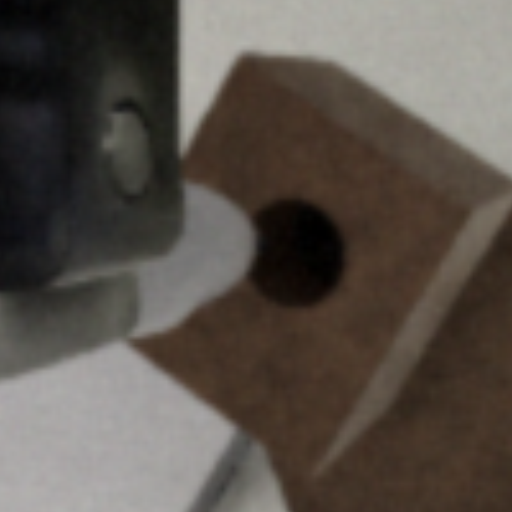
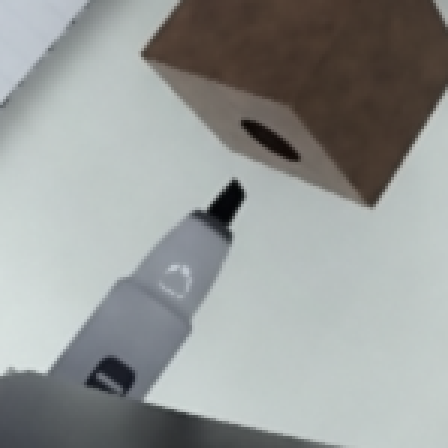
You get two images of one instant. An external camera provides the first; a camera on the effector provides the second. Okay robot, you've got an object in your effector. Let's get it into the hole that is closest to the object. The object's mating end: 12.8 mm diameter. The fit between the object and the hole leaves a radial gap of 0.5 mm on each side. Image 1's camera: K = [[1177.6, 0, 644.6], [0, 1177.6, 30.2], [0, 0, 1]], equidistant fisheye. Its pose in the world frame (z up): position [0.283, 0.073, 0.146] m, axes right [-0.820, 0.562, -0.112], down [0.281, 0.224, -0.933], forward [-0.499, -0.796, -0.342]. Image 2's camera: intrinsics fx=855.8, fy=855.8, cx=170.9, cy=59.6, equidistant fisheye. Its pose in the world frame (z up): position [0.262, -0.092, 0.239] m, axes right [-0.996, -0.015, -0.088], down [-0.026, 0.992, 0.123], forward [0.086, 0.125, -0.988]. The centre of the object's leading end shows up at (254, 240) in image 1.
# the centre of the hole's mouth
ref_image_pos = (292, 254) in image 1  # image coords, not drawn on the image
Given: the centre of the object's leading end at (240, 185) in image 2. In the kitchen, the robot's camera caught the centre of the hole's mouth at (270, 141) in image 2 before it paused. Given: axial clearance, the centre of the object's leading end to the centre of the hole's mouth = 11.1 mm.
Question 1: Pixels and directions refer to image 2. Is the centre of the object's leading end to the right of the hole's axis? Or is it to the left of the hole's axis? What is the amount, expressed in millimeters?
0 mm
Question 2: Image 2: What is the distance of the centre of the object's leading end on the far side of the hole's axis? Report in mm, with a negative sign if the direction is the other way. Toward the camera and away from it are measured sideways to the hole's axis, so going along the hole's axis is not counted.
-3
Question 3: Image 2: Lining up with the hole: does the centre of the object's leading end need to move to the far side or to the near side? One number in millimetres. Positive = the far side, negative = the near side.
3
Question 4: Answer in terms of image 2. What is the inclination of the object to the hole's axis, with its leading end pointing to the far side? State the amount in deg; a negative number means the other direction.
5
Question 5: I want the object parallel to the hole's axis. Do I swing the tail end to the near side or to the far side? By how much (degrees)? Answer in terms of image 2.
5 degrees to the far side
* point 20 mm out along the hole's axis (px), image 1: (228, 277)
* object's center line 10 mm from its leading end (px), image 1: (217, 242)
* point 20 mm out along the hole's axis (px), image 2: (210, 226)
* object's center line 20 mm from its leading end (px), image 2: (178, 272)
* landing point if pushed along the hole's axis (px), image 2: (273, 138)
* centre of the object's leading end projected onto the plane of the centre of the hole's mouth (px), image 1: (288, 230)
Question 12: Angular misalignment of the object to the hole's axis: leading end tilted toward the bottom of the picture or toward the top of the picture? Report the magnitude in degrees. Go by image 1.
5 degrees down
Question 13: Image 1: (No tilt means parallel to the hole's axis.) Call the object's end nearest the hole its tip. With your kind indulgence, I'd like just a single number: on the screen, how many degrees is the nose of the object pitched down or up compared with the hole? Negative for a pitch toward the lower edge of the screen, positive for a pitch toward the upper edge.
-5°
